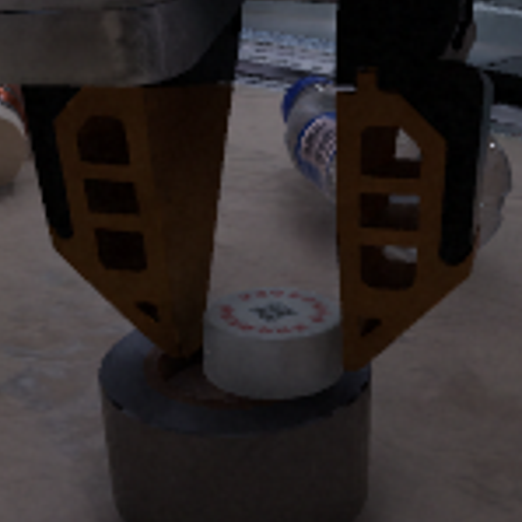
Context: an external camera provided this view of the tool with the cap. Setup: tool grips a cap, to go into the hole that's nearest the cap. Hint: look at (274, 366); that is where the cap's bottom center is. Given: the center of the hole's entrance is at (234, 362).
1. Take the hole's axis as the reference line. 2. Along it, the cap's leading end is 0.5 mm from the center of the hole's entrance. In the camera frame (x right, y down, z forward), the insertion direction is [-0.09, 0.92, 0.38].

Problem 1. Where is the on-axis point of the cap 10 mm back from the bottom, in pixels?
(273, 323)

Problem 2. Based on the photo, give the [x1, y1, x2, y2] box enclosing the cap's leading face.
[204, 337, 344, 399]

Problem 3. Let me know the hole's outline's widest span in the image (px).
155

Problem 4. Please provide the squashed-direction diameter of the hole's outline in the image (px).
72

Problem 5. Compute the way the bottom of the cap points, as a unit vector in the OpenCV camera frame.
[-0.08, 0.93, 0.35]

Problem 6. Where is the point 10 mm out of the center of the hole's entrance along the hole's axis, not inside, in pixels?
(233, 320)

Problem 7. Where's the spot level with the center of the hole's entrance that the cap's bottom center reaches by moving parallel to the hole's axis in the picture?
(274, 368)

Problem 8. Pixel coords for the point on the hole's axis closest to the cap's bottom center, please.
(234, 360)
